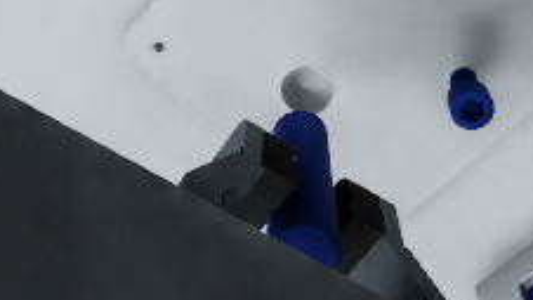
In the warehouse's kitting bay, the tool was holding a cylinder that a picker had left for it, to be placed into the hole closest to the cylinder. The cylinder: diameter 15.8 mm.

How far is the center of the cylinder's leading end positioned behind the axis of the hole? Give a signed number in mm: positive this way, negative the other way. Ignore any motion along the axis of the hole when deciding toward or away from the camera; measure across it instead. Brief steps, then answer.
Leading end at (299, 134), hole at (306, 91)
Gap along the axis ≈ 25.5 mm
Pushed straight in, it lands at (307, 94)
Its miss has a component of 2.6 px away from the viewer
Scale that way ≈ 2.81 px/mm
Offset = 2.6 / 2.81 = 0.9 mm
Answer: 0.9
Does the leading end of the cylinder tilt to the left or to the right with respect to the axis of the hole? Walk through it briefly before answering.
Leading end at (299, 134)
30 mm back along its center line: (301, 200)
If it were straight, that would be at (287, 199)
The difference has a component of 14.4 px to the right
At about 4.2 px/mm, that's 14.4 / 4.2 = 3.4 mm
Its rear end leans asin(3.4 / 30) = 7° that way, so its leading end points to the left
Answer: left
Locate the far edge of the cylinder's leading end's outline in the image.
(294, 158)
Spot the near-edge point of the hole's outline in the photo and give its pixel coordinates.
(311, 67)
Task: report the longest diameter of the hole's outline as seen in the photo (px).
52
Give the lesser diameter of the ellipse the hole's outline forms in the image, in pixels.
46
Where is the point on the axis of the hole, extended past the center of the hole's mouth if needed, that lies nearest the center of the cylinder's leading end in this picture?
(298, 131)
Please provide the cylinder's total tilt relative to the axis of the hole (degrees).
7
